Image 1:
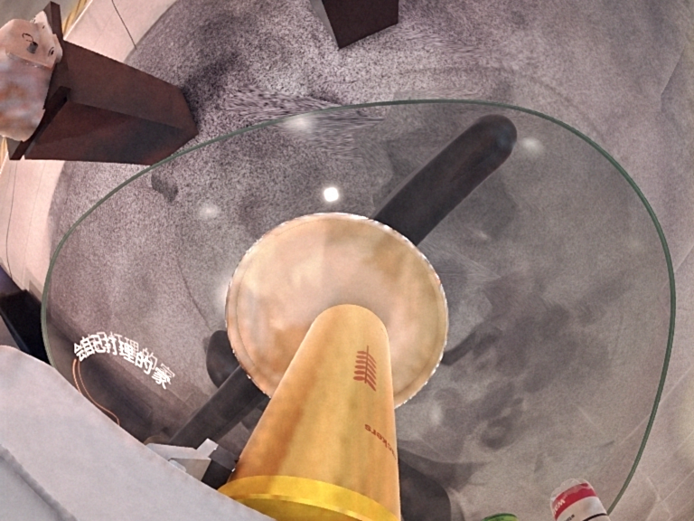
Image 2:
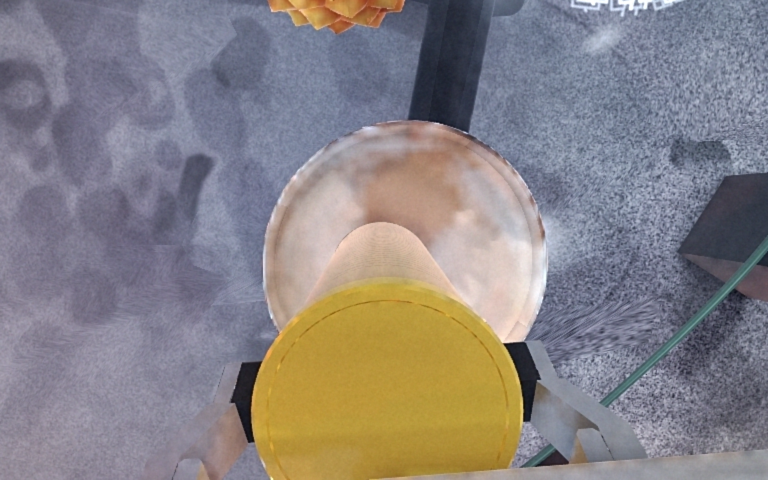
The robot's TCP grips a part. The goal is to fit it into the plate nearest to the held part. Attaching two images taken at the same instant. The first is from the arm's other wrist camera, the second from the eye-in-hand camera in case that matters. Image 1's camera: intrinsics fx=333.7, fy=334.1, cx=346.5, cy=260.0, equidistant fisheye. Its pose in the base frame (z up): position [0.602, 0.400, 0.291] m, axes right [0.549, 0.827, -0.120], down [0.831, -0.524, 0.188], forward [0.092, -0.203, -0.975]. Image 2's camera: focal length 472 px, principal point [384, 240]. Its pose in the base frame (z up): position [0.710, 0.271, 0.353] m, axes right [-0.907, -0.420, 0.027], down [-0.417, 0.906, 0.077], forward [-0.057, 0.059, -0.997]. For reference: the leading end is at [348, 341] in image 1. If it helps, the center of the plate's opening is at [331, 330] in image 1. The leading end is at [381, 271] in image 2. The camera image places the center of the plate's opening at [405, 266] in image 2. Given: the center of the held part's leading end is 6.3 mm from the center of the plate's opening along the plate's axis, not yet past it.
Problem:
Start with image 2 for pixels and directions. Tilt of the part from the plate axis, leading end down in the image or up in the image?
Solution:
Up
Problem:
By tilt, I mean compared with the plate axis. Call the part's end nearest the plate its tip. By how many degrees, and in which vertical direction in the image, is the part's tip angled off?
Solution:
3° up
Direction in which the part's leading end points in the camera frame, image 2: [-0.01, -0.12, 0.99]
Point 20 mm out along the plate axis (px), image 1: [327, 340]
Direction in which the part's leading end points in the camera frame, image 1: [0.08, -0.15, 0.98]
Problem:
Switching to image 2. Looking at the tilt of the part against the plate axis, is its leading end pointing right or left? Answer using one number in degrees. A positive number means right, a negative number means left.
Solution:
1
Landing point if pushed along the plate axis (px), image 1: [349, 338]
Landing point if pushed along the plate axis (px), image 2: [381, 270]
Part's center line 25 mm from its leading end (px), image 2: [381, 279]
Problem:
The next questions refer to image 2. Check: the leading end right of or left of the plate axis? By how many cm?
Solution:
1.68 cm left
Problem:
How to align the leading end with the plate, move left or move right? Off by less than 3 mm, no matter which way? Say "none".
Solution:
Right
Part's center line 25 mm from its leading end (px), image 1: [345, 354]
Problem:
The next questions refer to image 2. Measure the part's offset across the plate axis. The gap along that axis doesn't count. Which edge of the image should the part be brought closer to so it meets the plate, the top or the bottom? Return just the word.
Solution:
top
